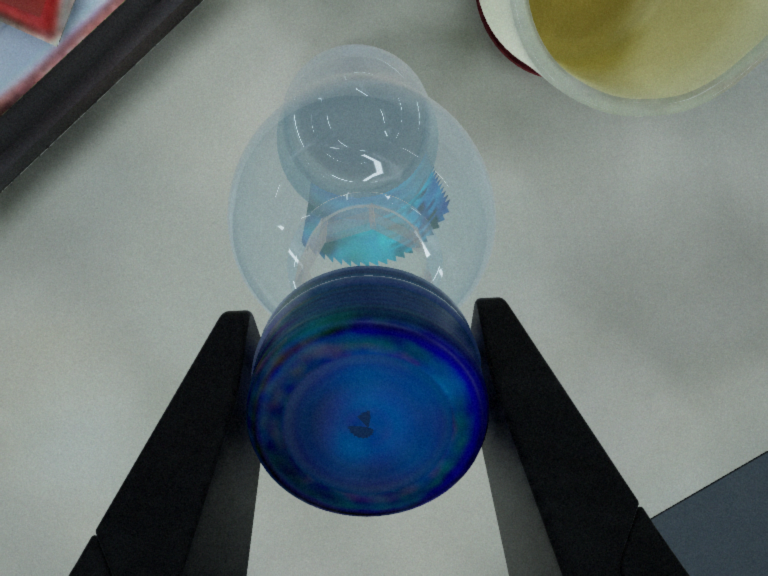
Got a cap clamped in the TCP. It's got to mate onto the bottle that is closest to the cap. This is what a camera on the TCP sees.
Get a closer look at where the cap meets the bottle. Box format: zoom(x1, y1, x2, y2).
zoom(160, 90, 620, 550)
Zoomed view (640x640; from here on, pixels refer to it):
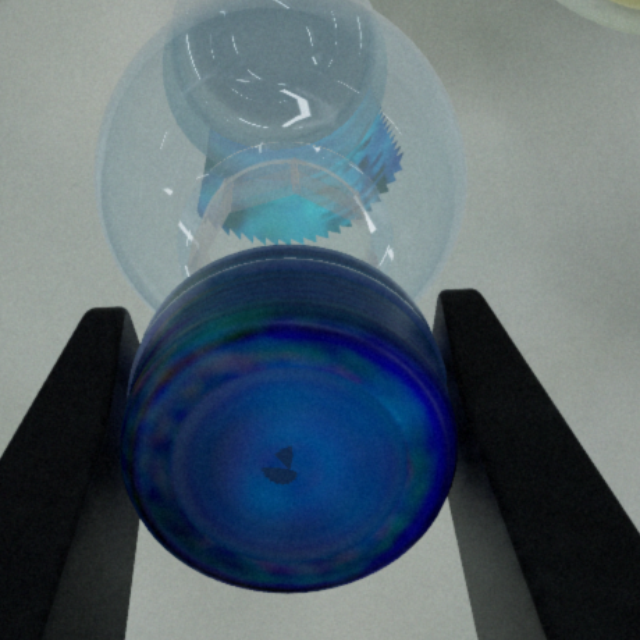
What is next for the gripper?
Shift the cap 1.9 mm further from the camera. Then push it straight on.
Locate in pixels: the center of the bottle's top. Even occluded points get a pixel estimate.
(286, 277)
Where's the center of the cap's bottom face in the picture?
(288, 381)
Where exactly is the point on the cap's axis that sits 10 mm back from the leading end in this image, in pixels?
(289, 434)
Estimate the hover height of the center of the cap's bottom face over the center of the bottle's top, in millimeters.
31.3 mm
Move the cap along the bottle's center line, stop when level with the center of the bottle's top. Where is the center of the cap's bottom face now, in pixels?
(283, 265)
